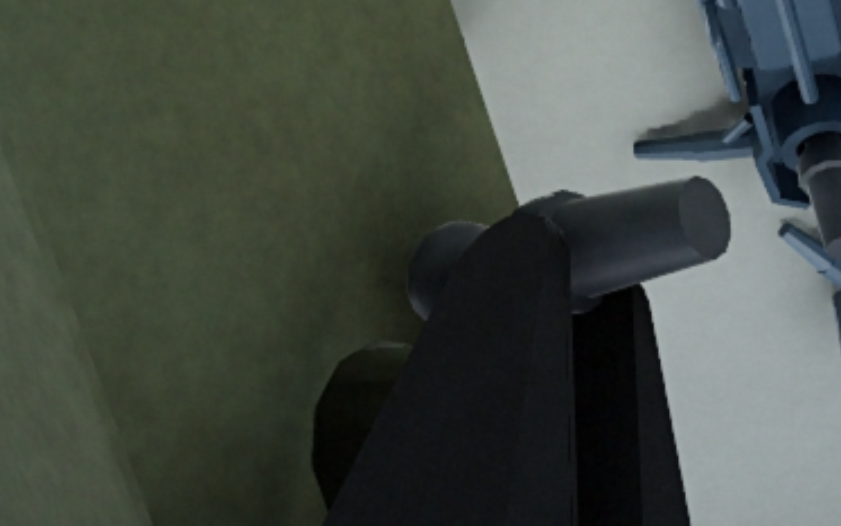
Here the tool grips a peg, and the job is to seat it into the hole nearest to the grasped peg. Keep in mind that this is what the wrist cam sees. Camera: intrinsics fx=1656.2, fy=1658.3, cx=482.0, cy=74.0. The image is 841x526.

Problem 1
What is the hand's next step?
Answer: Swing the peg's back end 5 degrees down in the image, pivoting on its leading end. Shift the peg 9.7 mm down in the image. Then push it straight in.
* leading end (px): (423, 288)
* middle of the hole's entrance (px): (389, 443)
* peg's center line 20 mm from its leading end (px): (663, 229)
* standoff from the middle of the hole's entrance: 2.9 mm
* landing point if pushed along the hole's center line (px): (392, 291)
